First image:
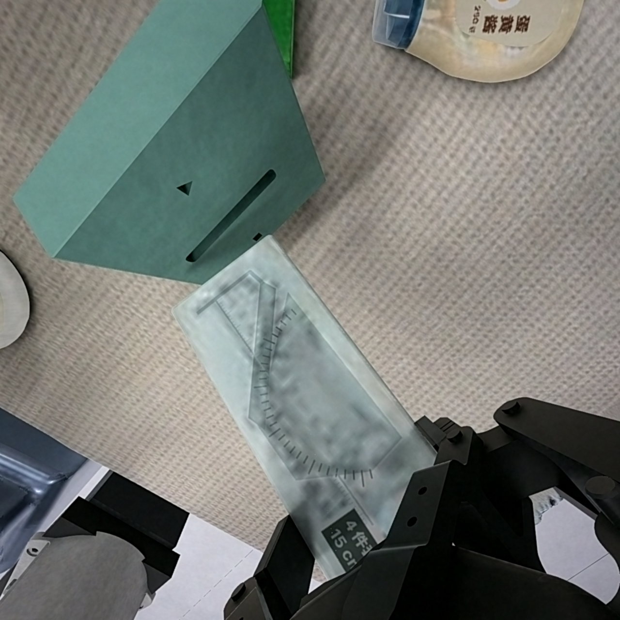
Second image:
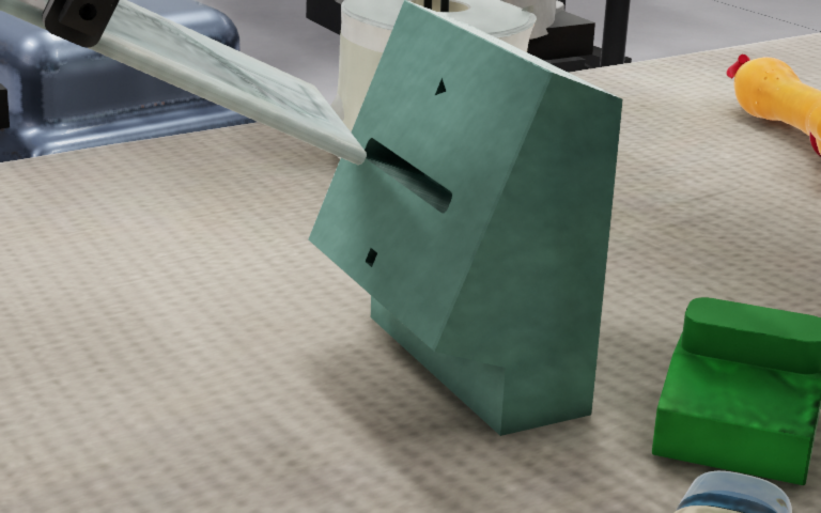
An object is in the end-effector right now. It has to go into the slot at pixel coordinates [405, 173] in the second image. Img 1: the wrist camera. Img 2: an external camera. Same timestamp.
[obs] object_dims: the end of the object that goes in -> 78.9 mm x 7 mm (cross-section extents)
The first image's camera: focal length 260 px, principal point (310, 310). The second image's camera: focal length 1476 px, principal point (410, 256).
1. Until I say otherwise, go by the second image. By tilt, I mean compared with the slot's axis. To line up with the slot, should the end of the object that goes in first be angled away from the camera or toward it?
away

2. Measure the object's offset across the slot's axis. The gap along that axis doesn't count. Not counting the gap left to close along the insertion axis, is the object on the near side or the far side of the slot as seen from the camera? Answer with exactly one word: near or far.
far

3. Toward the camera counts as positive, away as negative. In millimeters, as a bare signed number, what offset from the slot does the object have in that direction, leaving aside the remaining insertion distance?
-23.3

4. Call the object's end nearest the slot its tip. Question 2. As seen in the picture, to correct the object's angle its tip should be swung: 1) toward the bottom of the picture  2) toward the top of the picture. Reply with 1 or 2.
2

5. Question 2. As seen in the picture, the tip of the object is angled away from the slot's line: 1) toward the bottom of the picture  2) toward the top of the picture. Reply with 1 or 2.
1

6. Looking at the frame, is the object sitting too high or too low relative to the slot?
Too high

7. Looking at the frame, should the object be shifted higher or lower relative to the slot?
Lower

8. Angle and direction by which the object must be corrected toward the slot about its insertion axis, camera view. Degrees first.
8° counterclockwise
